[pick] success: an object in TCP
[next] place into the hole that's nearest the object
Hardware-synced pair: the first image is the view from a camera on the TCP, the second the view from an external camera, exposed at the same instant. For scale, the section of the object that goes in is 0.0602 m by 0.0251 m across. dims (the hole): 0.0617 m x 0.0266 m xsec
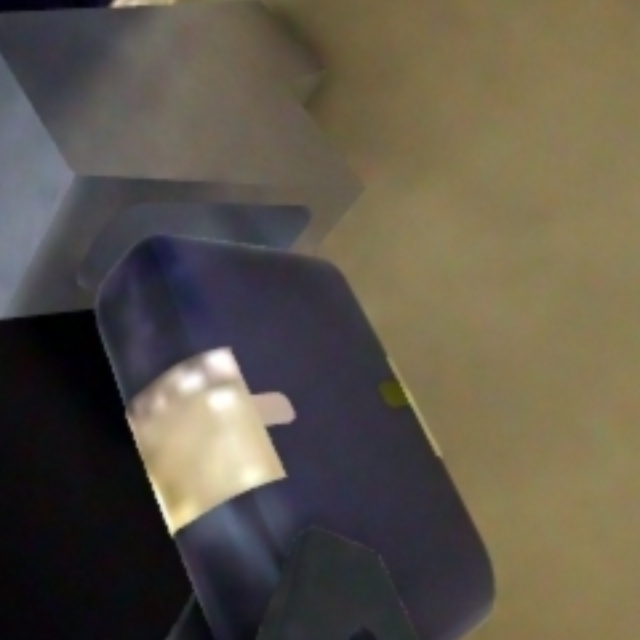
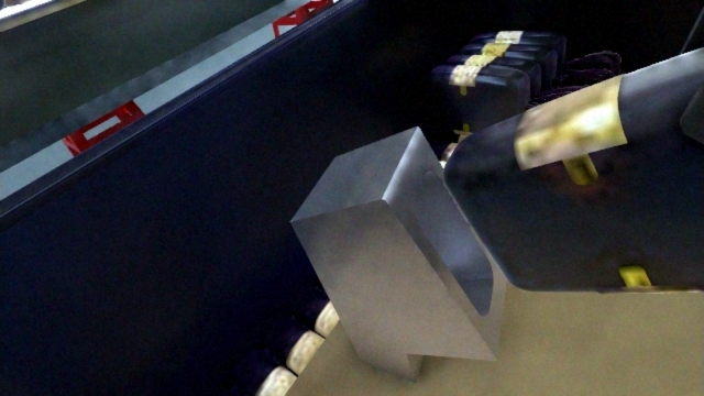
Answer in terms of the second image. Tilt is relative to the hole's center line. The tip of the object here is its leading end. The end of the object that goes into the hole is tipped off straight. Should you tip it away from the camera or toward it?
toward
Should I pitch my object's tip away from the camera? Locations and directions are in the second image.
No.
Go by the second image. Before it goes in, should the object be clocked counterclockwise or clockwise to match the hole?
counterclockwise
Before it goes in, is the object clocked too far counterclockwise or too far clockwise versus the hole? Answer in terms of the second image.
clockwise
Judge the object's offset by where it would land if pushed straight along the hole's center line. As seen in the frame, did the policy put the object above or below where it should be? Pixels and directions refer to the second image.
Above
